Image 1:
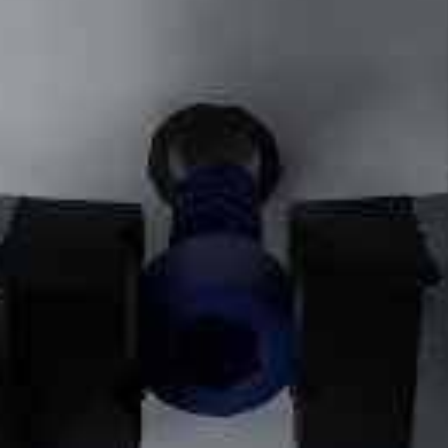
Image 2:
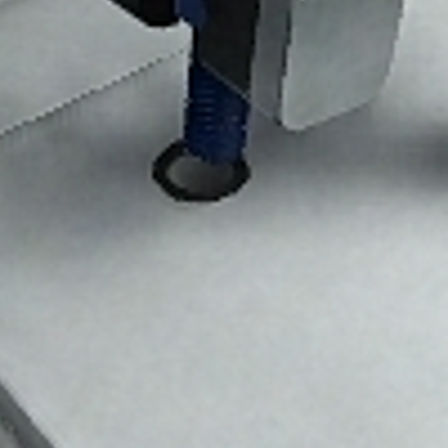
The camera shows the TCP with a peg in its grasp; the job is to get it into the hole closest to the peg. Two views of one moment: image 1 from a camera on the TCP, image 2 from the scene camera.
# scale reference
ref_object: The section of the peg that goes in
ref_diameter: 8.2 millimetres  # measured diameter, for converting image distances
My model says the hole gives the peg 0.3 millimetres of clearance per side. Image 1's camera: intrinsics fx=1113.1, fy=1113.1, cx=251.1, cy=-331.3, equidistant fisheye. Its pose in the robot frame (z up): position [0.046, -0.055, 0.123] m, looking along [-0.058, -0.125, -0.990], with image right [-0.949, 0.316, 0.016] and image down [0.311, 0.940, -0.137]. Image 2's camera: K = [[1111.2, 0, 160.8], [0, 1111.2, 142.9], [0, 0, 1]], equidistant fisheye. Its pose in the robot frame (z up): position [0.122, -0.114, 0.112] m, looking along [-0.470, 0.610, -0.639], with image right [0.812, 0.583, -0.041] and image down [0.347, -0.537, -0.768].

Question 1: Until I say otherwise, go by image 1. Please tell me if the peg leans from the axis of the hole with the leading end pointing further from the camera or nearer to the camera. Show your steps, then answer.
If it were straight, the peg would be seen about 19° from end-on
It's seen about 26° from end-on
Its tail end leans 26 - 19 = 7° further from the camera, so its leading end points nearer to the camera
Final answer: nearer

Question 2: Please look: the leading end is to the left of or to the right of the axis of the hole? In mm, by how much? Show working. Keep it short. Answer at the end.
Leading end at [216, 194], hole at [213, 164]
Gap along the axis ≈ 2.3 mm
Pushed straight in, it lands at [217, 186]
Its miss has a component of 4.6 px to the right
Scale that way ≈ 10.13 px/mm
Offset = 4.6 / 10.13 = 0.5 mm
Final answer: right, 0.5 mm

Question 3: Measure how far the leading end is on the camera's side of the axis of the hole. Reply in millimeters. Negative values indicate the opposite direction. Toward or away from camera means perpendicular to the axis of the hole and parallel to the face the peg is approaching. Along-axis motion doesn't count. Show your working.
Image 1: leading end at [216, 194], hole at [213, 164]
Image 2: leading end at [213, 147], hole at [200, 169]
Let g be the gap along the axis, d the offset away from image 1's camera, and s the offset to the right in image 1
s ≈ 0.5 mm
In image 1 it looks 3.0 mm out along the axis: 0.3 g + 0.95 d - 0.01 s = 3.0
In image 2 it looks 2.9 mm out along the axis: 0.75 g + 0.36 d + 0.55 s = 2.9
Solving: g = 2.3 mm, d = 2.4 mm
Final answer: -2.4
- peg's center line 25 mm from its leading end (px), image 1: [215, 330]
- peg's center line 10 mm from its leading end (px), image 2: [219, 83]
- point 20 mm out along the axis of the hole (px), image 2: [197, 45]
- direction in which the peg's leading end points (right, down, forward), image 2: [-0.05, 0.81, 0.58]
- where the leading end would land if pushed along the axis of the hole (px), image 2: [213, 160]

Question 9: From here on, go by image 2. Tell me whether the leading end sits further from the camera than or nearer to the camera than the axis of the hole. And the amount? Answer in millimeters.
further, 1.7 mm

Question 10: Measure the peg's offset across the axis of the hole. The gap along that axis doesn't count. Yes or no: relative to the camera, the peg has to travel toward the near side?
Yes
